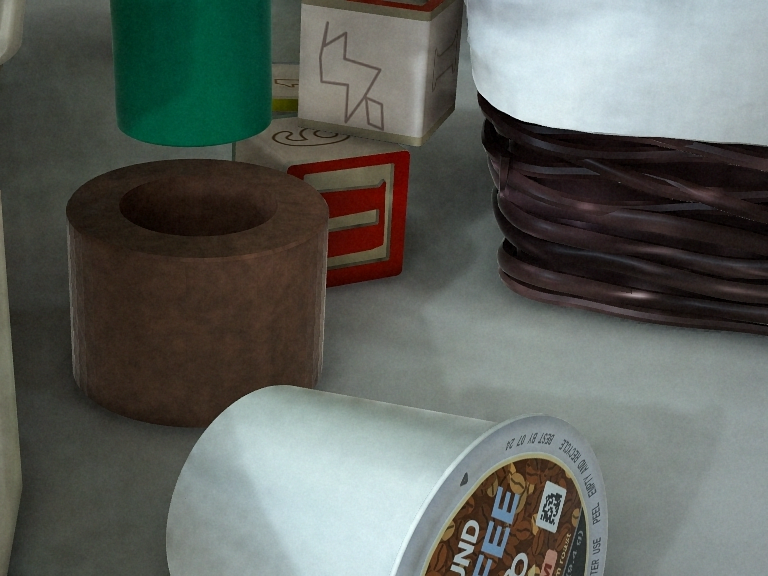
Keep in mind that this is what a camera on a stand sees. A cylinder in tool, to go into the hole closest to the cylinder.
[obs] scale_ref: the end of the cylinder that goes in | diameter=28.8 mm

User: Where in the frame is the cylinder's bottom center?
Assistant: (194, 121)

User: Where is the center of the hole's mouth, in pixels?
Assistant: (199, 204)

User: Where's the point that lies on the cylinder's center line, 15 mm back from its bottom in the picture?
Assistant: (191, 41)

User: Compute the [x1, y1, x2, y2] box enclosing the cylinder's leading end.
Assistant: [116, 97, 272, 148]

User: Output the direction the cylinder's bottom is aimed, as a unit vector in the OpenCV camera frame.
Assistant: [-0.02, 0.90, 0.43]

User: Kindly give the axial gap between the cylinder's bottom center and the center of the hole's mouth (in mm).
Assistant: 16.5

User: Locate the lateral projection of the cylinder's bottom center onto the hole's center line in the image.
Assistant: (199, 121)
